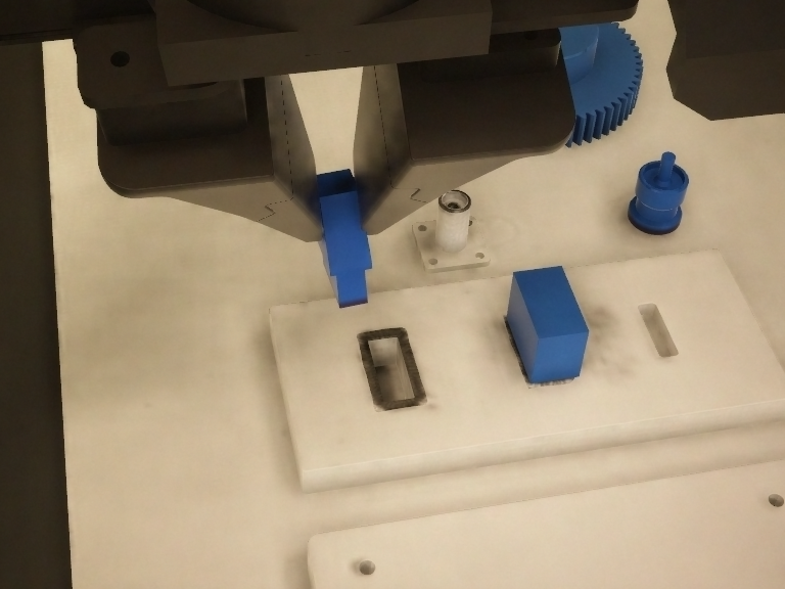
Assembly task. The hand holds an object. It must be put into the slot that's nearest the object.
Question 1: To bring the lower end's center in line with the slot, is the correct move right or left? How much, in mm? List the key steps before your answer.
Lower end at (345, 283), slot at (390, 367)
Gap along the axis ≈ 17.0 mm
Pushed straight in, it lands at (344, 332)
Its miss has a component of 47.9 px left
Scale that way ≈ 4.27 px/mm
Offset = 47.9 / 4.27 = 11.2 mm
So: 11.2 mm right
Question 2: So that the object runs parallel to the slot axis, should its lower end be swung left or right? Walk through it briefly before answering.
Lower end at (345, 283)
20 mm back along its center line: (337, 208)
If it were straight, that would be at (346, 219)
The difference has a component of 9.7 px left
At about 4.59 px/mm, that's 9.7 / 4.59 = 2.1 mm
Its top leans asin(2.1 / 20) = 6° that way, so its lower end points right
So: Left
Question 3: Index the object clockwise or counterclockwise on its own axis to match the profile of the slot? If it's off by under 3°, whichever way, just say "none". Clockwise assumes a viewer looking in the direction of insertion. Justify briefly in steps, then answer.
Across its lower end, its midline runs from (331, 285) to (358, 280)
Matched to the slot, that would run from (331, 285) to (359, 280)
So it's rolled about 2° counterclockwise
So: none
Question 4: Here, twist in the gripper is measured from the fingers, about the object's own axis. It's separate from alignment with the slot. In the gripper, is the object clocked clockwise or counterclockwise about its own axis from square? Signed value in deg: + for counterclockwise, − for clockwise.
+8
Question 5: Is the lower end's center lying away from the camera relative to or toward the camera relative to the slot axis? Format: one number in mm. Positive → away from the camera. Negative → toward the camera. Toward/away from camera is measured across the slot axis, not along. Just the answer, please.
+10.3
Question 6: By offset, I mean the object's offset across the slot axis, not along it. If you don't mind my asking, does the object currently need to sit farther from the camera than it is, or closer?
closer
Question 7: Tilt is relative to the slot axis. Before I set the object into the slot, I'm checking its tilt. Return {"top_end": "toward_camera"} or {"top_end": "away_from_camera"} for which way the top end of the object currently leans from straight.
{"top_end": "away_from_camera"}
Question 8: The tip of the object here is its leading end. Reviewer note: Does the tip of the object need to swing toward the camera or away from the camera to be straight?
The tip needs to swing 11° away from the camera.
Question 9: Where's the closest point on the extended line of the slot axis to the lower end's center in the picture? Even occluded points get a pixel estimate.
(393, 318)
